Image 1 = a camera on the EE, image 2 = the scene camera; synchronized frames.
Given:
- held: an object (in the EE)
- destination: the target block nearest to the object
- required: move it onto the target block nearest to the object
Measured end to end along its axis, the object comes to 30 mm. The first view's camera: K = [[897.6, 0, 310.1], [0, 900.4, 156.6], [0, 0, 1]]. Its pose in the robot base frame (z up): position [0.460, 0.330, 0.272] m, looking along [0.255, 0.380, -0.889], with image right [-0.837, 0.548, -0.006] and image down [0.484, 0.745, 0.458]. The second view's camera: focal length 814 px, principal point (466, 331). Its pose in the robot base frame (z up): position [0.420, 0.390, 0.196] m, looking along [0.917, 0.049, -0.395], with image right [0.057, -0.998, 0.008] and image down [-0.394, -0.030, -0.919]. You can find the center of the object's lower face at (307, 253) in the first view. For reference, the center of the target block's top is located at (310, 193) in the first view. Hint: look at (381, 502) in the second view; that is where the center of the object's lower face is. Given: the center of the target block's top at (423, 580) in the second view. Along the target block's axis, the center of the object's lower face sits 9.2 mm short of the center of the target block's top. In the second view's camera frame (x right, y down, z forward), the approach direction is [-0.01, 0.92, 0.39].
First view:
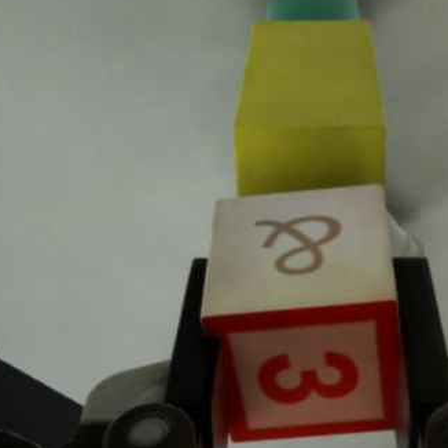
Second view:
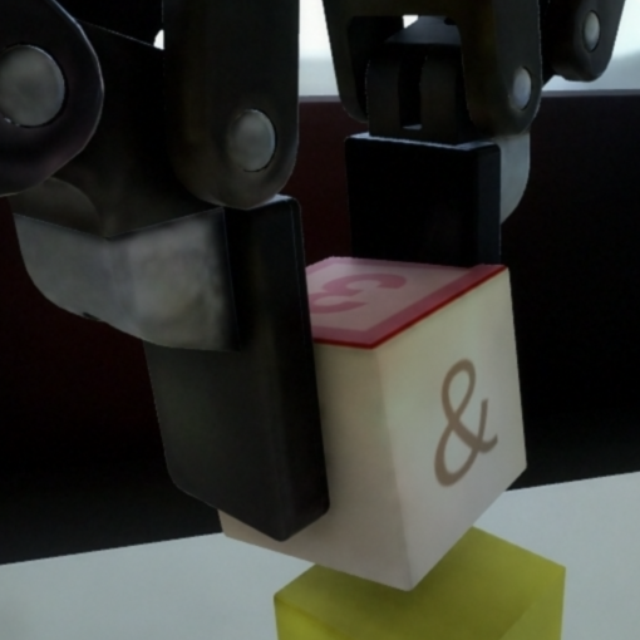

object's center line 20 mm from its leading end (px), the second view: (359, 367)
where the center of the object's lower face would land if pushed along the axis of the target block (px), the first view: (307, 227)
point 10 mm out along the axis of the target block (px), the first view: (310, 220)
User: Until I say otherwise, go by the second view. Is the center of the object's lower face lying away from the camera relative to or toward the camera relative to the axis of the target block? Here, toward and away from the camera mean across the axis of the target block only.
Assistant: away
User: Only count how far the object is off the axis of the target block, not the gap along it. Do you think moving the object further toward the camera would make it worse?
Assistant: No
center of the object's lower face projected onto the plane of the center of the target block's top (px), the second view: (383, 556)
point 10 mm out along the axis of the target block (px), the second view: (422, 519)
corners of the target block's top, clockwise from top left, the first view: (231, 126), (387, 124), (383, 256), (239, 257)
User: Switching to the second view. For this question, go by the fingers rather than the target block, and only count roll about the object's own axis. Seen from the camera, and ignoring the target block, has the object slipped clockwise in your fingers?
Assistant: No
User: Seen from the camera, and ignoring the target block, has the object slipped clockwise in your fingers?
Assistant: No
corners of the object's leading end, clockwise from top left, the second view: (222, 538), (360, 436), (528, 468), (410, 595)
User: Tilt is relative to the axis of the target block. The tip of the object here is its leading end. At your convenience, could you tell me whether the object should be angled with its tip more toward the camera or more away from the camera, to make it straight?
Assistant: Away
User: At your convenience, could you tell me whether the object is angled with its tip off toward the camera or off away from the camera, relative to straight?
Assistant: Toward
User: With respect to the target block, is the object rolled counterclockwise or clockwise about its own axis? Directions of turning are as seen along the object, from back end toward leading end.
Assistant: counterclockwise
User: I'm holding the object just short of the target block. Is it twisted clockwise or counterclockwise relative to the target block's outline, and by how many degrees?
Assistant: Counterclockwise, 5 degrees.
